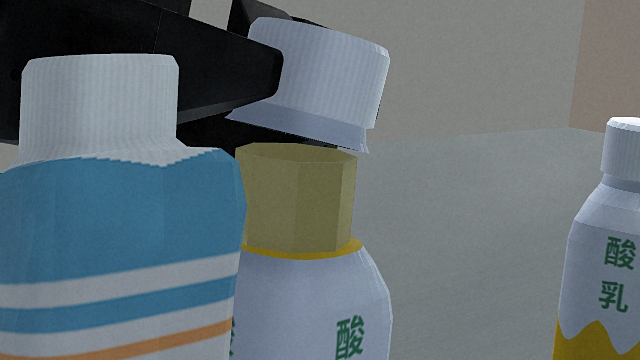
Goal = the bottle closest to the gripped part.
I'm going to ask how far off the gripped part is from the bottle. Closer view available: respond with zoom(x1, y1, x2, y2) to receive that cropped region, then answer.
zoom(220, 10, 440, 230)
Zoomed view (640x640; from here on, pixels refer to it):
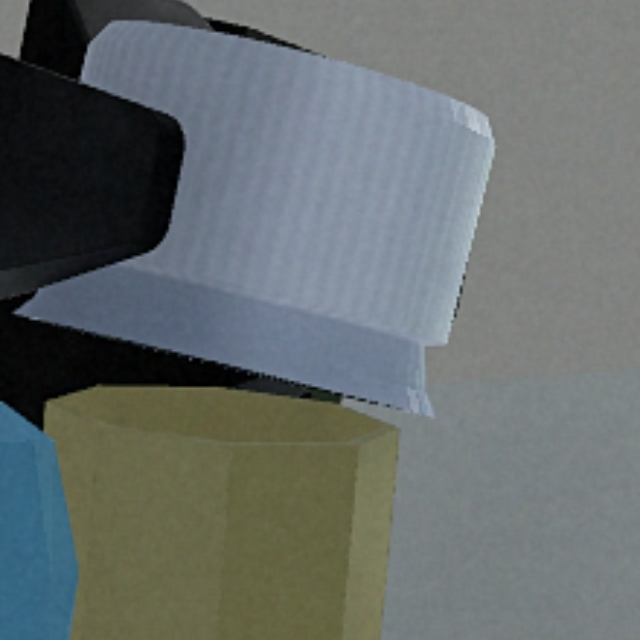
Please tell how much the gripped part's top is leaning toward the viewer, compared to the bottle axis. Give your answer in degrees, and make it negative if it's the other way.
-9
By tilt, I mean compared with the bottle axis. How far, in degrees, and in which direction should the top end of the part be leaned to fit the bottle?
9° to the left
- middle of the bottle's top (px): (223, 414)
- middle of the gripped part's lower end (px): (225, 366)
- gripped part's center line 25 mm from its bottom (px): (293, 89)
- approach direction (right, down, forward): [-0.09, 0.98, 0.19]
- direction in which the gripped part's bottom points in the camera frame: [-0.24, 0.97, 0.03]
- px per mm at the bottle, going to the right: 11.3
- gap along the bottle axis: 4.3 mm
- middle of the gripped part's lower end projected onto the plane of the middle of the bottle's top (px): (221, 414)
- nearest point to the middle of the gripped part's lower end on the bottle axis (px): (227, 366)
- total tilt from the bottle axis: 13°
